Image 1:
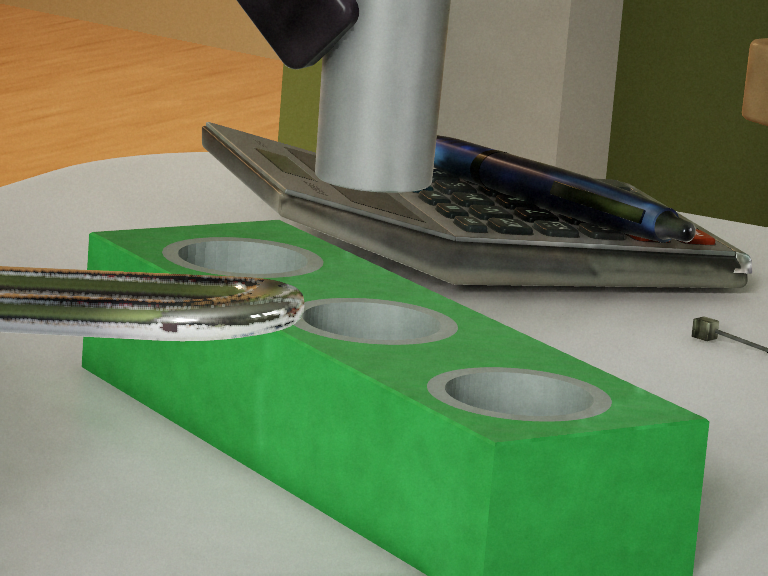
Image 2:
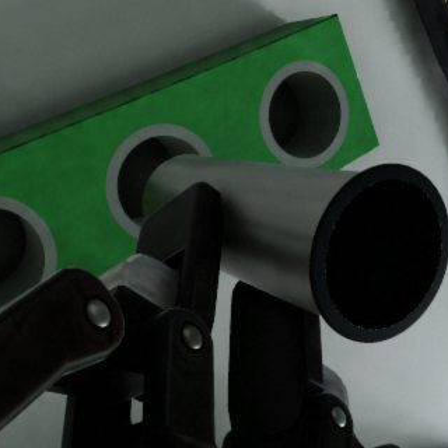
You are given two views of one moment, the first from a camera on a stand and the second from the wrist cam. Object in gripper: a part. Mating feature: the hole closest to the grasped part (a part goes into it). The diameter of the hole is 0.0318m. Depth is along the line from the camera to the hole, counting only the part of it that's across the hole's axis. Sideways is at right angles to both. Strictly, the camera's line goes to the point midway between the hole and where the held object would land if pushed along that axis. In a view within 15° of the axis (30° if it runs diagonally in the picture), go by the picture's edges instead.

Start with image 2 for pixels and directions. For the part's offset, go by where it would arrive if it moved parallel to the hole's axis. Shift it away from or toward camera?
Away

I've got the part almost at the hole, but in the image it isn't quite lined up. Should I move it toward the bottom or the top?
top

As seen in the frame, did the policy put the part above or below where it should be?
Below

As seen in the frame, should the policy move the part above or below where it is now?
Above
